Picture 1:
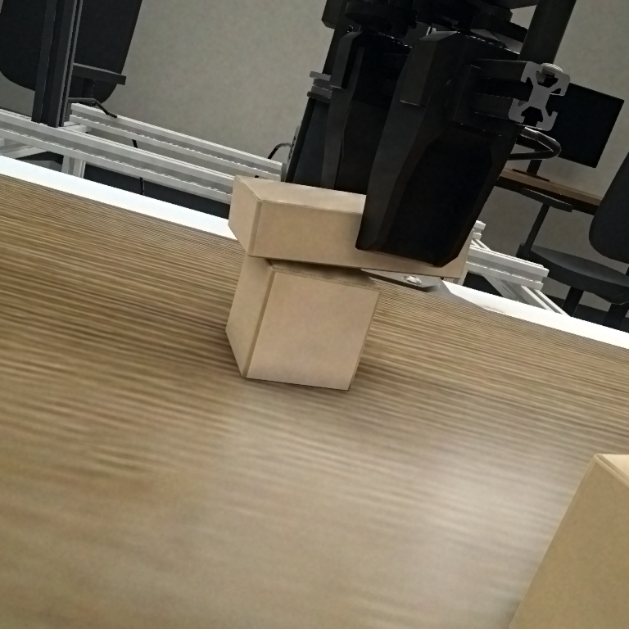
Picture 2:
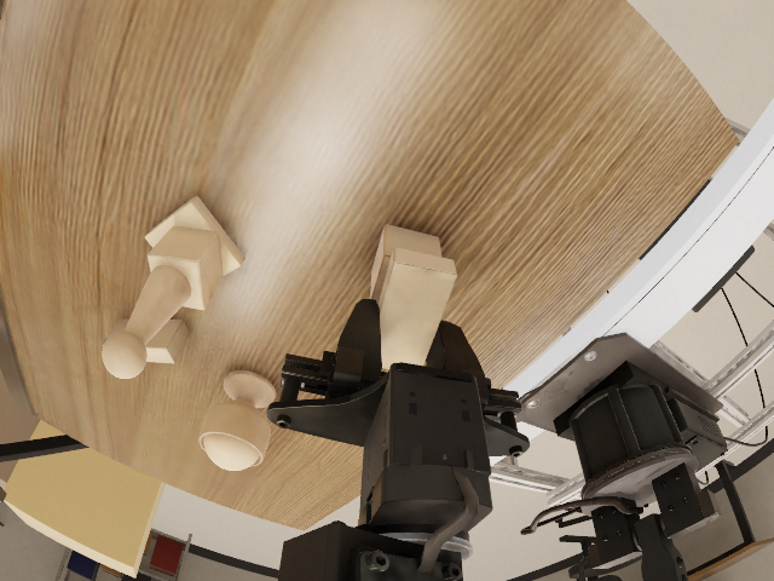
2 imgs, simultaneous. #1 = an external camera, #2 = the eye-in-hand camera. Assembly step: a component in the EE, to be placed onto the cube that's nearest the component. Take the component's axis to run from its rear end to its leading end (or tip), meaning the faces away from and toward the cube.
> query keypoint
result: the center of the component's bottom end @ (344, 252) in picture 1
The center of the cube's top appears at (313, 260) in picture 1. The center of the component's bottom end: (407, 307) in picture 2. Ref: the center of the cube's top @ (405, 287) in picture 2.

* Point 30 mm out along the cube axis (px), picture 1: (347, 149)
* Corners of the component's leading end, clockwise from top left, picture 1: (226, 225), (418, 248), (464, 280), (247, 257)
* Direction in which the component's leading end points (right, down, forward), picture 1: [-0.20, 0.92, 0.34]
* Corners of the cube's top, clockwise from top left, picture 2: (383, 253), (445, 268), (425, 316), (368, 304)
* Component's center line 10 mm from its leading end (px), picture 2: (408, 319)
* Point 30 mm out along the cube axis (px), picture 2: (406, 330)
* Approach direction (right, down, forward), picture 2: [0.03, -0.60, 0.80]
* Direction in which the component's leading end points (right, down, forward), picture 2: [0.01, -0.54, 0.84]
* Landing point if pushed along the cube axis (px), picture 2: (407, 303)
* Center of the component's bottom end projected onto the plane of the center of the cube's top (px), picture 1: (341, 263)
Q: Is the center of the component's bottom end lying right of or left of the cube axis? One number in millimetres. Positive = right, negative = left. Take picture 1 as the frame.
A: 7.3
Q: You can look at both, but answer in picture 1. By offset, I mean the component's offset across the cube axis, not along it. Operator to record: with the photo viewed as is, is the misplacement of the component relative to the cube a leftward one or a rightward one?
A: Rightward
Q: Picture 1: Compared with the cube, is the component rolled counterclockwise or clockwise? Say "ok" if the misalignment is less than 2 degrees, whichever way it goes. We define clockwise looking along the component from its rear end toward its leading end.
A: ok
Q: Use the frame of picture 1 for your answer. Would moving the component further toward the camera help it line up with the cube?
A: Yes
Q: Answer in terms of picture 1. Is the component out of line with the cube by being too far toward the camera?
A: No
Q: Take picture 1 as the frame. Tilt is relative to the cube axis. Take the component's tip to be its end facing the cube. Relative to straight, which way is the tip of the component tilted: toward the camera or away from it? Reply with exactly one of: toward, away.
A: away
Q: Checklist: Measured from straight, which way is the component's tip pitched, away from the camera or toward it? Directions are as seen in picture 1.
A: The tip is pitched 2° away from the camera.
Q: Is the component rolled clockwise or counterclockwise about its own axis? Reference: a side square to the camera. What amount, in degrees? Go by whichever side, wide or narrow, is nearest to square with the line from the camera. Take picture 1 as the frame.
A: 23 degrees counterclockwise
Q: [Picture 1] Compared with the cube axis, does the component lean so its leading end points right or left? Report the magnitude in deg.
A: 5 degrees right
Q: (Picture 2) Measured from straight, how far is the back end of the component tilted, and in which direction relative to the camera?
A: 5°, toward the camera
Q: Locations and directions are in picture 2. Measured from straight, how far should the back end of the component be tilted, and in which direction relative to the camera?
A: 5°, away from the camera
